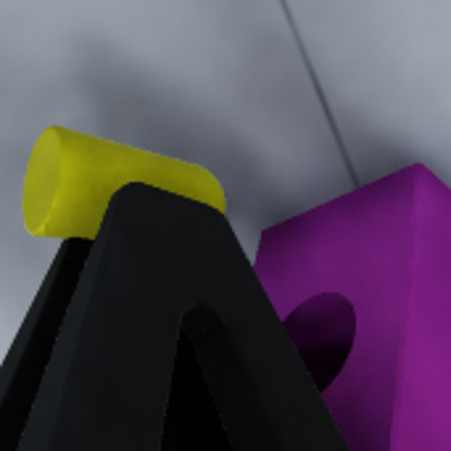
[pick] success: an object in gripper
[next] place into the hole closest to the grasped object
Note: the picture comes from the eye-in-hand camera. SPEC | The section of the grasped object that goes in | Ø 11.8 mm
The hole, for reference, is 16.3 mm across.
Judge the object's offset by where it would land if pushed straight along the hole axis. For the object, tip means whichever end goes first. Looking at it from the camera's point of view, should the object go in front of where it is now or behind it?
front

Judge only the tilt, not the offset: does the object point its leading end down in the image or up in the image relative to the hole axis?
up

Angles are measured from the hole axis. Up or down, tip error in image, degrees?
Up 26°

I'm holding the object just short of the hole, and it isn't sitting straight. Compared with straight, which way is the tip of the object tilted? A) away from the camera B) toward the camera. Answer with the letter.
A

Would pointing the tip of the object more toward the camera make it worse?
No

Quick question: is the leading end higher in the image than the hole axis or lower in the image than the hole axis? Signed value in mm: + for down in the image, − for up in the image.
-6

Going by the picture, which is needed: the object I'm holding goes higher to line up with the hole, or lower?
lower
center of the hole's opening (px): (307, 347)
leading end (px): (219, 211)
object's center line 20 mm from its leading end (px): (75, 185)
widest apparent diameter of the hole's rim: 128 px
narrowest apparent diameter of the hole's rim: 75 px
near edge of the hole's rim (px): (337, 374)

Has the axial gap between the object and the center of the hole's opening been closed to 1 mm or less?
no
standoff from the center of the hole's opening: 21 mm
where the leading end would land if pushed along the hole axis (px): (332, 306)
